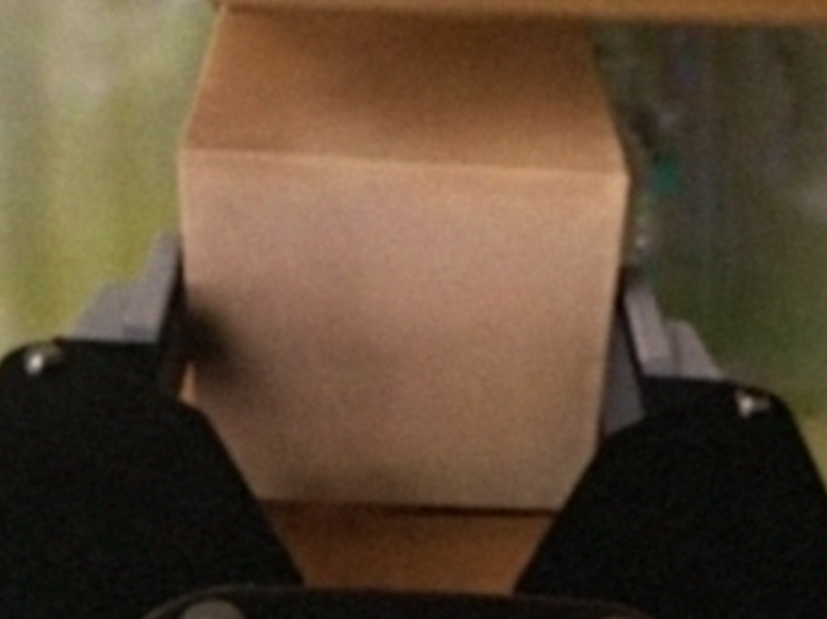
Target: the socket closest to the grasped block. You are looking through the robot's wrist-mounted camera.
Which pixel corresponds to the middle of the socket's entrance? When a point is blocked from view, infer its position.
(397, 419)

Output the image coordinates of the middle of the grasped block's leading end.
(397, 385)

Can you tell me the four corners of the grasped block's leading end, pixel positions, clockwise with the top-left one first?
(239, 281), (552, 293), (587, 511), (197, 504)

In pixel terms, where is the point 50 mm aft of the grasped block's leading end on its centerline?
(411, 113)

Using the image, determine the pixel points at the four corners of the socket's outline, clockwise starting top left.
(232, 337), (539, 343), (597, 517), (210, 519)

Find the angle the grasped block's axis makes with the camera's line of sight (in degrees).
52.5°

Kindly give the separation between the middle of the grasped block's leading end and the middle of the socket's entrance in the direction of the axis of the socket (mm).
9.1 mm

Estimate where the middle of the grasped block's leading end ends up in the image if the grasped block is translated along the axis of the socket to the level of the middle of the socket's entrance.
(394, 433)

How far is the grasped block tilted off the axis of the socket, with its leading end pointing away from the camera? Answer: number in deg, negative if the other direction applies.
+9.1

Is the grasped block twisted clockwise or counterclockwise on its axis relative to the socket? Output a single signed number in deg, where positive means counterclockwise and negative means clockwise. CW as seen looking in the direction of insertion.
-3.1

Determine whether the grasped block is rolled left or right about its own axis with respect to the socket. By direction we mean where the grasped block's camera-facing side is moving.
left

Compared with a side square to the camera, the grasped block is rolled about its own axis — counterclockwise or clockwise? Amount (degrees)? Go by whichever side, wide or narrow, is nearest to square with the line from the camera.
counterclockwise, 1.5°

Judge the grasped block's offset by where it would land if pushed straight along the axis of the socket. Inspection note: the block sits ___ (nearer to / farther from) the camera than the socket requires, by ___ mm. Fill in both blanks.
Nearer to, 4.9 mm
